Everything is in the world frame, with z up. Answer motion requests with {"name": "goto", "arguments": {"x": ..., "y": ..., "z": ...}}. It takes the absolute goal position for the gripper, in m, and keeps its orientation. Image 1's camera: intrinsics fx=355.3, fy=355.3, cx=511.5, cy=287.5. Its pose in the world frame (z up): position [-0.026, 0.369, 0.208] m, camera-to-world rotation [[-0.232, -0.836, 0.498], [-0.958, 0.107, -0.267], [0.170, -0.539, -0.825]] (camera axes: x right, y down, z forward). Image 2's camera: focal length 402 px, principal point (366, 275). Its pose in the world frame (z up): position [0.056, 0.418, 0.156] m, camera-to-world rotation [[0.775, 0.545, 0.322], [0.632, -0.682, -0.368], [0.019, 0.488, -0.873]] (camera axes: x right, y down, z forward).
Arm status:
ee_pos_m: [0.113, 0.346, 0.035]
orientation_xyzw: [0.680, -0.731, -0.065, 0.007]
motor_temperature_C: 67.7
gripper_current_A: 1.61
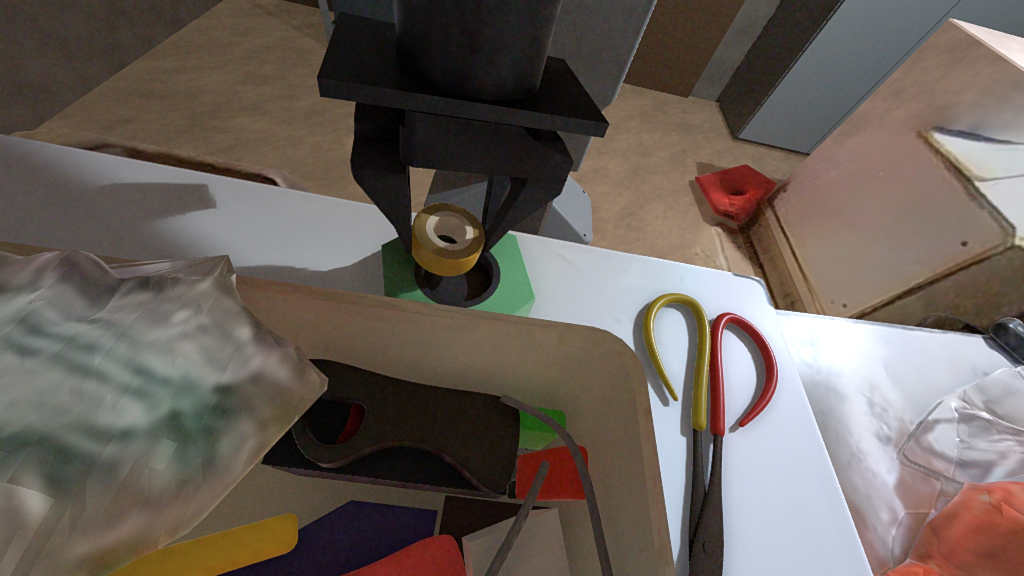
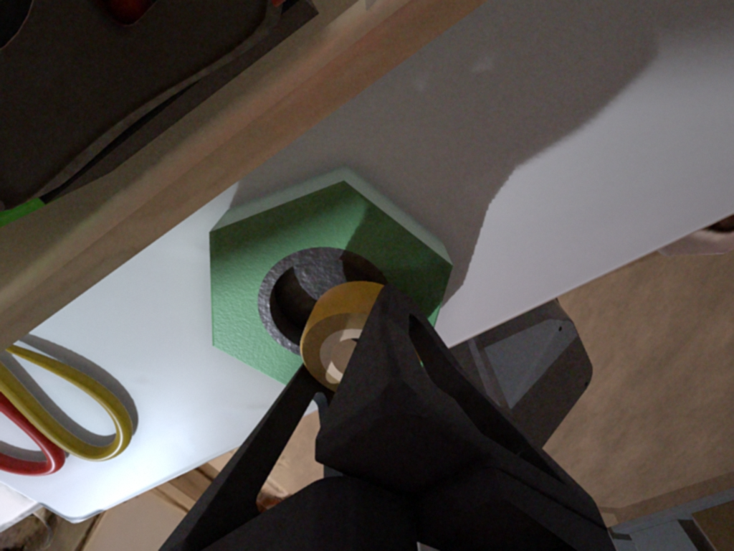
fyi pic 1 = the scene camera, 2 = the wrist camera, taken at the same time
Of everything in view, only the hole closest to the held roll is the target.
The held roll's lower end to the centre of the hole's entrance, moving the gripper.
{"name": "goto", "arguments": {"x": 0.098, "y": 0.339, "z": 0.029}}
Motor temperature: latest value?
67.7 C
